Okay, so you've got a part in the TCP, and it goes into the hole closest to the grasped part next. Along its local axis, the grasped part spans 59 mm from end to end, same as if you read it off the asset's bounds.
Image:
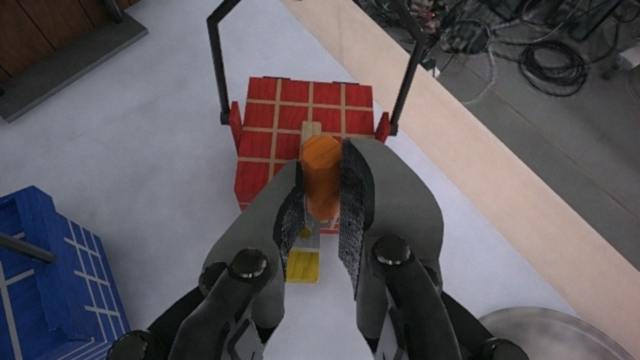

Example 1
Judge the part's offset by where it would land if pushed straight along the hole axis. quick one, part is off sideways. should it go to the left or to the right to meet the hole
to the left
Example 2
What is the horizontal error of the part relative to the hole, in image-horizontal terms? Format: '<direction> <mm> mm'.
right 8 mm
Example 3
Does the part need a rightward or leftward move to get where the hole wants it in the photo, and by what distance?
Leftward, 8 mm
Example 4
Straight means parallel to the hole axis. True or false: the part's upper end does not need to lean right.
false
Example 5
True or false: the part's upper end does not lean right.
true
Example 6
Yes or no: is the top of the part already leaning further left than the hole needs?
yes
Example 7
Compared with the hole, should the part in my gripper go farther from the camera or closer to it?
It should go closer to the camera.
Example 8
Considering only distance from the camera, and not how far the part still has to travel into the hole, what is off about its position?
It is too far from the camera
